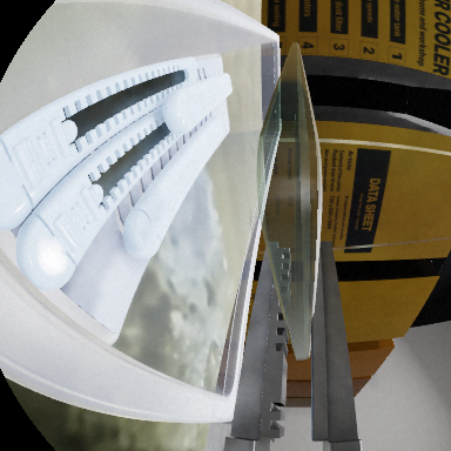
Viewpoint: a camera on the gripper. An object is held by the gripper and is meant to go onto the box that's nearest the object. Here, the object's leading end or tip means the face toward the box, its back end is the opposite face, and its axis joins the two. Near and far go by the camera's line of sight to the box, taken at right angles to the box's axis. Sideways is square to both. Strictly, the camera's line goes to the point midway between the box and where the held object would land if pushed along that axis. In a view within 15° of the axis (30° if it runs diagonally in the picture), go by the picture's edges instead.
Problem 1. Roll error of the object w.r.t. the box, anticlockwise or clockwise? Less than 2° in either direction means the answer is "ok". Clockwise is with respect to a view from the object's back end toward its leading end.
Anticlockwise
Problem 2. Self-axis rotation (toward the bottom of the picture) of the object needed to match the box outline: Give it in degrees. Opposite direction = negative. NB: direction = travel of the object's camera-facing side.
-4.4
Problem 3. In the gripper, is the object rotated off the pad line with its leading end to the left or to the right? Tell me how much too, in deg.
Unclear from this view: somewhere between 96.0° left and 68.0° left. I'd look again from closer, or from another side.
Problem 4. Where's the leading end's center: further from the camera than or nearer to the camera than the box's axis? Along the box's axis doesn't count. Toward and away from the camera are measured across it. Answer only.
Further
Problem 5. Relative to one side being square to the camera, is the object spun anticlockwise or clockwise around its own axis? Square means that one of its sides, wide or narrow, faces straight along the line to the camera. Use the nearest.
Anticlockwise
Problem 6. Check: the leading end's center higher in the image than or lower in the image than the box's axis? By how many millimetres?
Lower, 9 mm
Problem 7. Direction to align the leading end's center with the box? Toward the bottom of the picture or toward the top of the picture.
Up
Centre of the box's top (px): [261, 116]
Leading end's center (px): [292, 127]
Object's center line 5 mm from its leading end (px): [299, 127]
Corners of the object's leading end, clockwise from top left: [292, 42], [295, 125], [295, 362], [247, 168]
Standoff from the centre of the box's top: 18 mm
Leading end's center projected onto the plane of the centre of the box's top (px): [268, 128]
